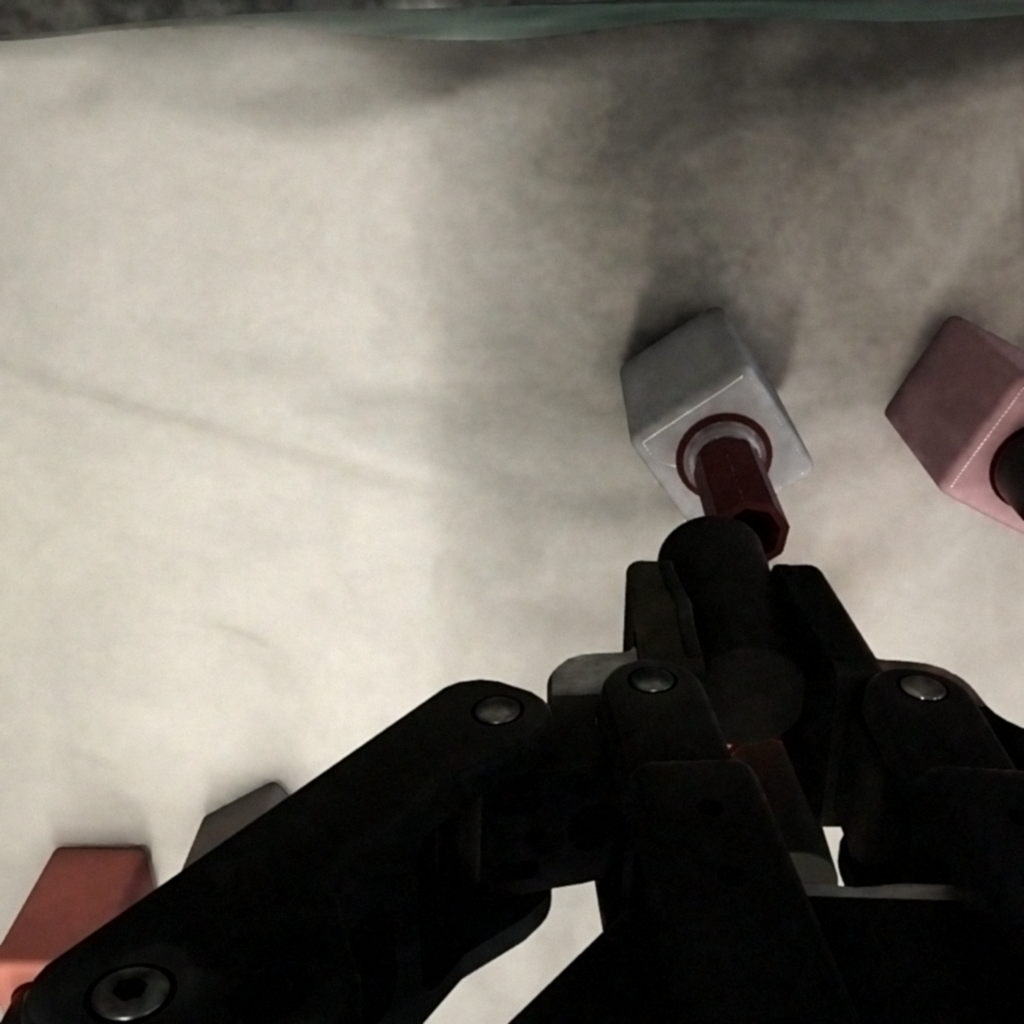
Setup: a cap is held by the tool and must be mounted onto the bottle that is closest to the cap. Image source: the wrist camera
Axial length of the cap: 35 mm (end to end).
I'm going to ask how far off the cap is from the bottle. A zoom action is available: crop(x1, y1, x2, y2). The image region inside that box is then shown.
crop(540, 450, 860, 770)
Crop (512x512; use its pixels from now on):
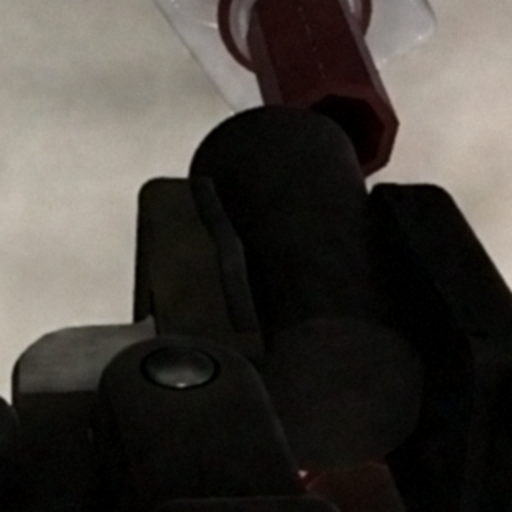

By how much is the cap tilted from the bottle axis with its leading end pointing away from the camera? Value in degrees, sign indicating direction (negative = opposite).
-4

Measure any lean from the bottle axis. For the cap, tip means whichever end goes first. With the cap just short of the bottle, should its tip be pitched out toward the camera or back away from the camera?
Back away from the camera

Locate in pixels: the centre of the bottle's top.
[337, 135]

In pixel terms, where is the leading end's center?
[272, 175]

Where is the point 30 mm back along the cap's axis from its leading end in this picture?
[319, 363]

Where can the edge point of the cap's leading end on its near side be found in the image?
[249, 106]

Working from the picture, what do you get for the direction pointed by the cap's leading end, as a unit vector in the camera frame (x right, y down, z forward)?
[0.02, -0.50, 0.87]

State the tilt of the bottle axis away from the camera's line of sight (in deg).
29 degrees

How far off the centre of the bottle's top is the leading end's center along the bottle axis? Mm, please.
7.2 mm

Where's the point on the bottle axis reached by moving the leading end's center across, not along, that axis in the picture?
[348, 168]

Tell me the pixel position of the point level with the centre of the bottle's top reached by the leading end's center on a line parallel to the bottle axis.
[263, 142]

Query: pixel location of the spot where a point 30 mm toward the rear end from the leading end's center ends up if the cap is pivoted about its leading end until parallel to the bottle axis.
[316, 344]
